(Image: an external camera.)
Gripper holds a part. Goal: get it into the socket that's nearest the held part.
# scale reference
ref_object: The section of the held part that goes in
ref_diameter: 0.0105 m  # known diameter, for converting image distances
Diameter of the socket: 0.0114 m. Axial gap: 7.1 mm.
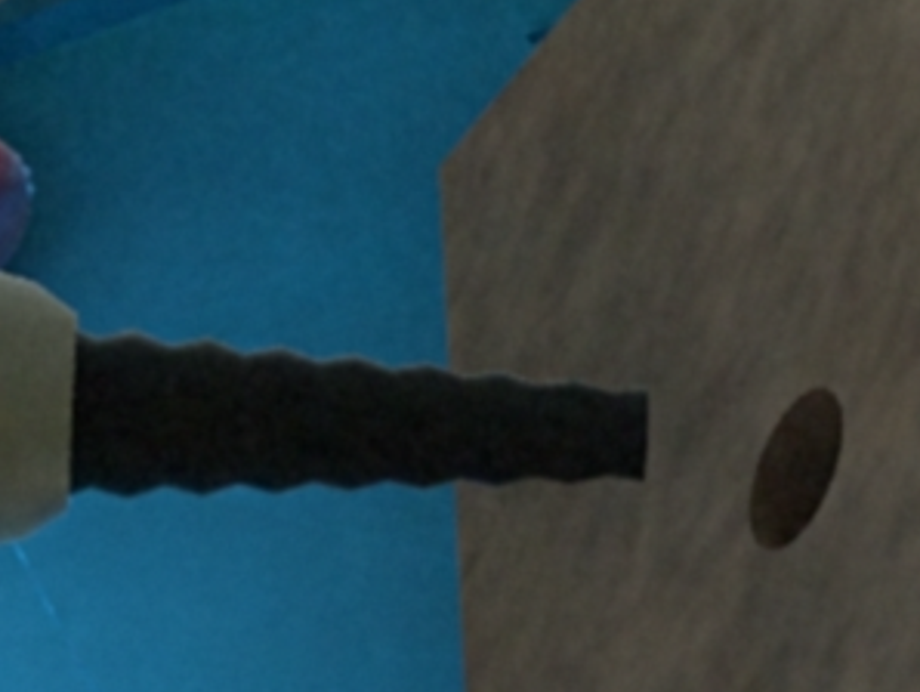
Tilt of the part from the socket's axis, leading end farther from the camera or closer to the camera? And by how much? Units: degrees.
21.1 deg closer
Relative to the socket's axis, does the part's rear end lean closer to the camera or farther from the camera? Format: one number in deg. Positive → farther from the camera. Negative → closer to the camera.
21.1
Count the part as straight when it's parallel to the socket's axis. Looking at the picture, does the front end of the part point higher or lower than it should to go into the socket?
higher
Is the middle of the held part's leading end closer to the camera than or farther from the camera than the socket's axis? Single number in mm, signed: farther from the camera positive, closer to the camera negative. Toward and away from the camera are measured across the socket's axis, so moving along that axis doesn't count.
8.6
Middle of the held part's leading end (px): (645, 435)
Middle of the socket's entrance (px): (795, 469)
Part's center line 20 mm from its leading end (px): (344, 423)
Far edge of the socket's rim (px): (760, 455)
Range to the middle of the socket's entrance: 46.8 cm
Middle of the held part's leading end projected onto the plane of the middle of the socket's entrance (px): (735, 469)
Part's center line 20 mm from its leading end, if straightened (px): (386, 335)
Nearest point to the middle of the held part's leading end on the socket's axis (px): (705, 434)
